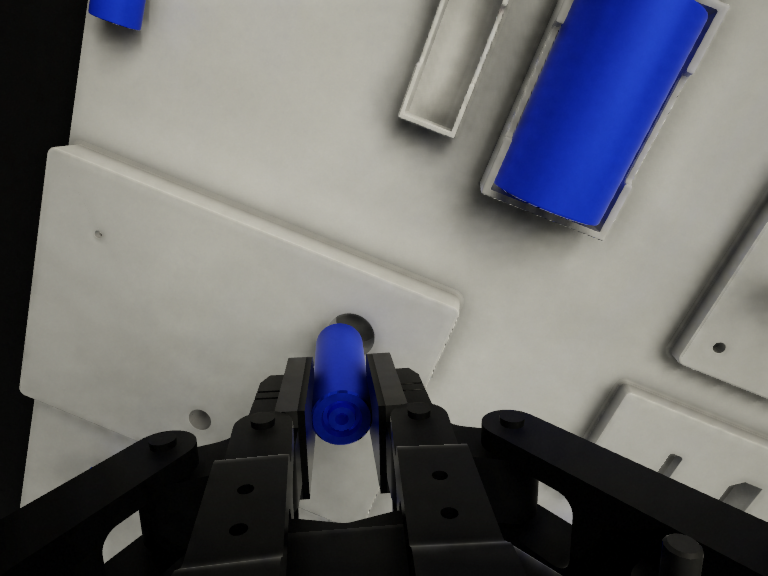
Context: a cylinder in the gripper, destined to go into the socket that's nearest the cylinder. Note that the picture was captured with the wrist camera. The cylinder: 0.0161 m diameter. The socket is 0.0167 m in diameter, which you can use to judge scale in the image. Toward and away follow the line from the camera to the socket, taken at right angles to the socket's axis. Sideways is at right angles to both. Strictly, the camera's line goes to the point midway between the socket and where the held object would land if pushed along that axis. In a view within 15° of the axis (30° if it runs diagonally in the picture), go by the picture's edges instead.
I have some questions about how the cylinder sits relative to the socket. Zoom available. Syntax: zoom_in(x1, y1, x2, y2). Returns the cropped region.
zoom_in(180, 260, 380, 460)
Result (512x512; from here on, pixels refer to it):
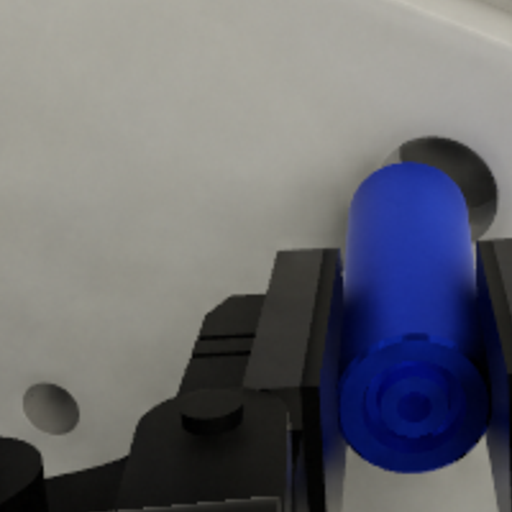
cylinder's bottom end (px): [408, 216]
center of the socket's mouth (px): [436, 194]
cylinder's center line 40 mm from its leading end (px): [412, 362]
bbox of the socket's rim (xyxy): [377, 137, 496, 250]
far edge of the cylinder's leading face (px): [383, 266]
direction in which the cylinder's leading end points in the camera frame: [-0.09, -0.29, 0.95]
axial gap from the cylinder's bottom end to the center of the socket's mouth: 3.0 mm
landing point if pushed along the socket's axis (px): [413, 207]

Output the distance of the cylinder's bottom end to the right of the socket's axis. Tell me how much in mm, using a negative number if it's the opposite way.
-2.1

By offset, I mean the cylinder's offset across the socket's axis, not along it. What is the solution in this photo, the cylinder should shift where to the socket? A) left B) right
B

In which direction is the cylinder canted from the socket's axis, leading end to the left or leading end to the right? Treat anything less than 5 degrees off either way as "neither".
left

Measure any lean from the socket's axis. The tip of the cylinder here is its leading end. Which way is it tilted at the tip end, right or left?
left

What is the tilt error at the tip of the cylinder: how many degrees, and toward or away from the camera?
8° away from the camera

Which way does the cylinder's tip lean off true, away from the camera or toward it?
Away

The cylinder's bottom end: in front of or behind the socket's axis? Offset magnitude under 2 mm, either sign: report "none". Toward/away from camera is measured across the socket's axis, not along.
behind

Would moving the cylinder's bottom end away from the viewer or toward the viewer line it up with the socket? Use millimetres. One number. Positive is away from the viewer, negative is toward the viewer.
-3.4
